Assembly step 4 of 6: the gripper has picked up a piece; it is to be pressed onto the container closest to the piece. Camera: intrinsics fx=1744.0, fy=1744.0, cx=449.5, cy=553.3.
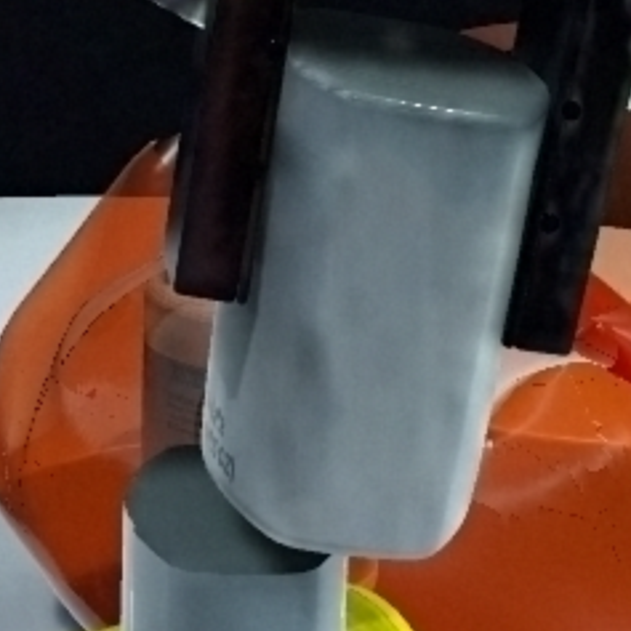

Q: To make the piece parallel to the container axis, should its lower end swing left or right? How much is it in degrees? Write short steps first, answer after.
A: Lower end at (336, 461)
30 mm back along its center line: (380, 204)
If it were straight, that would be at (353, 196)
The difference has a component of 26.3 px right
At about 9.45 px/mm, that's 26.3 / 9.45 = 2.8 mm
Its upper end leans asin(2.8 / 30) = 5° that way, so its lower end points left
Answer: 5° right
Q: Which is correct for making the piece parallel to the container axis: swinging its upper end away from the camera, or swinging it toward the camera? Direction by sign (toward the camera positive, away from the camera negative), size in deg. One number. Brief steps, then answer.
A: Lower end at (336, 461)
30 mm back along its center line: (380, 204)
If it were straight, that would be at (353, 196)
The difference has a component of 3.9 px toward the camera
At about 1.97 px/mm, that's 3.9 / 1.97 = 2.0 mm
Its upper end leans asin(2.0 / 30) = 4° that way, so its lower end points away from the camera
Answer: -4
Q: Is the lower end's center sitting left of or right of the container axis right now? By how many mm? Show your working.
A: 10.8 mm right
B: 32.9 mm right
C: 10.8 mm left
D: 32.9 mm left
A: Lower end at (336, 461), container at (238, 500)
Gap along the axis ≈ 5.4 mm
Pushed straight on, it lands at (333, 505)
Its miss has a component of 95.1 px right
Scale that way ≈ 8.82 px/mm
Offset = 95.1 / 8.82 = 10.8 mm
Answer: A
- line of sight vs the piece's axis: 66°
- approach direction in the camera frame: [-0.09, 0.92, 0.39]
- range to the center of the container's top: 19.9 cm
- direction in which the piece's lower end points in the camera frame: [-0.18, 0.88, 0.44]
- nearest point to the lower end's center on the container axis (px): (240, 456)
